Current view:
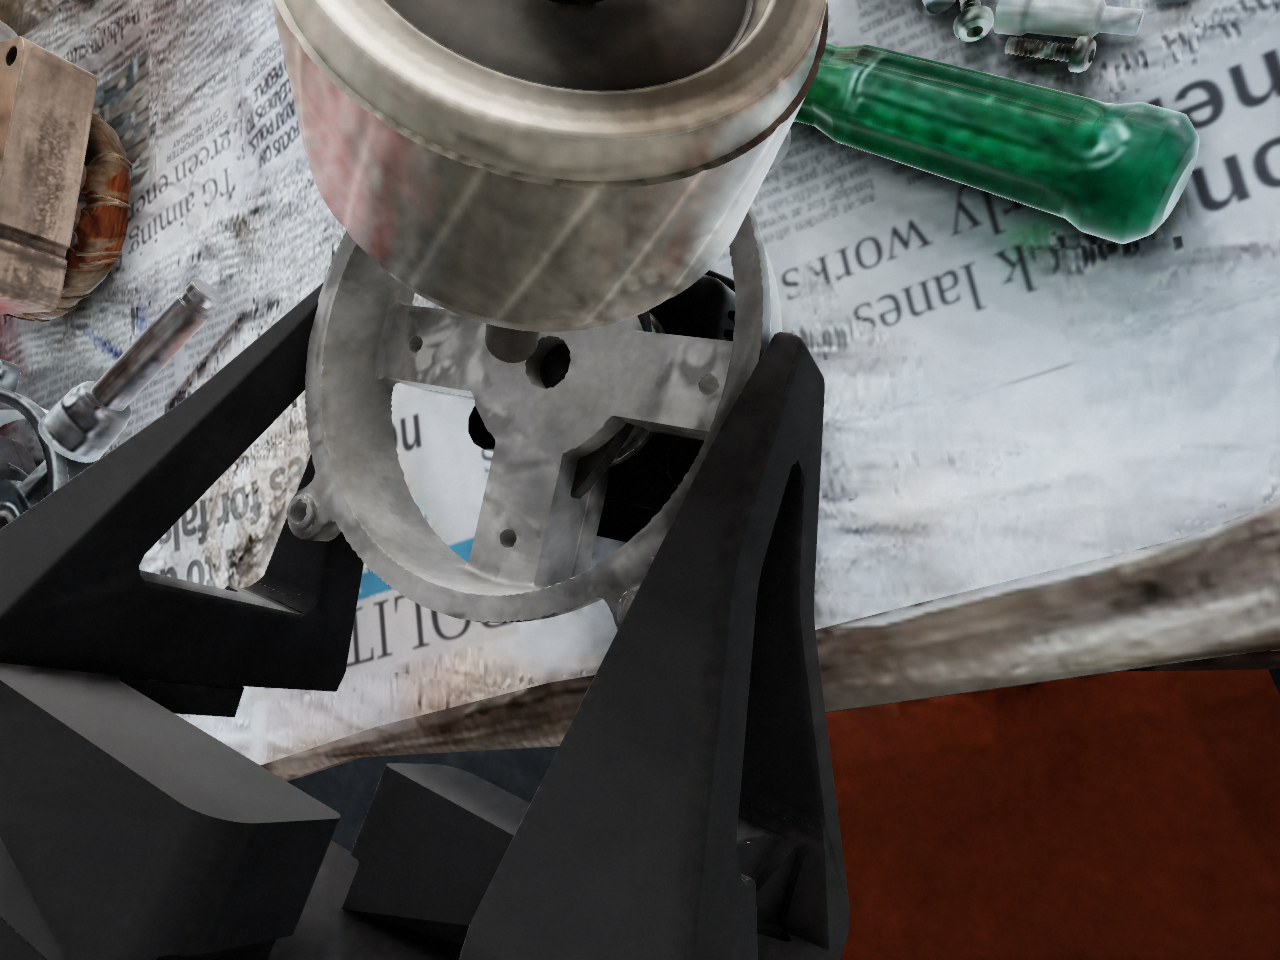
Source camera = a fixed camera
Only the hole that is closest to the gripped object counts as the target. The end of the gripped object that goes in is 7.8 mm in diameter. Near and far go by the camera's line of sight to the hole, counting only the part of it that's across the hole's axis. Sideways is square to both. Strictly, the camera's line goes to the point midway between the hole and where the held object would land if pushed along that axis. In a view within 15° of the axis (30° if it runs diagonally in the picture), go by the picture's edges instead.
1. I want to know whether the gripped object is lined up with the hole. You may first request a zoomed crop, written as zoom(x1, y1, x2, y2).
zoom(320, 210, 600, 490)
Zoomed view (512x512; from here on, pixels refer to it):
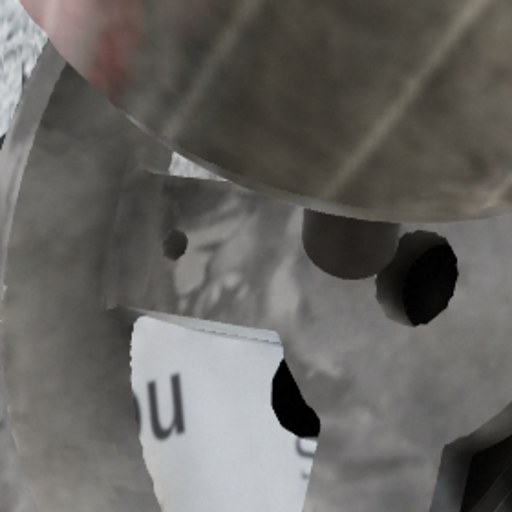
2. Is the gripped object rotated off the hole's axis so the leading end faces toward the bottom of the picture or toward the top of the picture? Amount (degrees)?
Down, 28°
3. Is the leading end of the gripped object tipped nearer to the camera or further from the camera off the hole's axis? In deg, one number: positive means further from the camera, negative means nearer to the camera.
31
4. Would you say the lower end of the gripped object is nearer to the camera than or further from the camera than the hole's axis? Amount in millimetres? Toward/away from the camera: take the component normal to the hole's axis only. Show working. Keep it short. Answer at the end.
Leading end at [350, 236], hole at [416, 278]
Gap along the axis ≈ 7.9 mm
Pushed straight in, it lands at [405, 261]
Its miss has a component of 16.6 px further from the camera
Scale that way ≈ 9.44 px/mm
Offset = 16.6 / 9.44 = 1.8 mm
Answer: Further, 1.8 mm
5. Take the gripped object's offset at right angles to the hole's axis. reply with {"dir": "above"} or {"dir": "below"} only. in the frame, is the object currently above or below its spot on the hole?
{"dir": "above"}
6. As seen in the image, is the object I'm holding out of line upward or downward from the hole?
upward
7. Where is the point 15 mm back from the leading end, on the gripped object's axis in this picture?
[363, 136]
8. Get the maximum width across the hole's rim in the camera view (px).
97 px
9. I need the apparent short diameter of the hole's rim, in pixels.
77 px
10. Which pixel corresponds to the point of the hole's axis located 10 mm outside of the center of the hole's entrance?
[346, 247]
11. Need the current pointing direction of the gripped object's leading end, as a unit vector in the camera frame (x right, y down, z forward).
[-0.20, 0.34, 0.92]
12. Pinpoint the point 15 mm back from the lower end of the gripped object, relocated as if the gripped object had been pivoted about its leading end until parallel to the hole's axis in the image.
[228, 182]
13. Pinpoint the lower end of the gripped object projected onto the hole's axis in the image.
[361, 254]
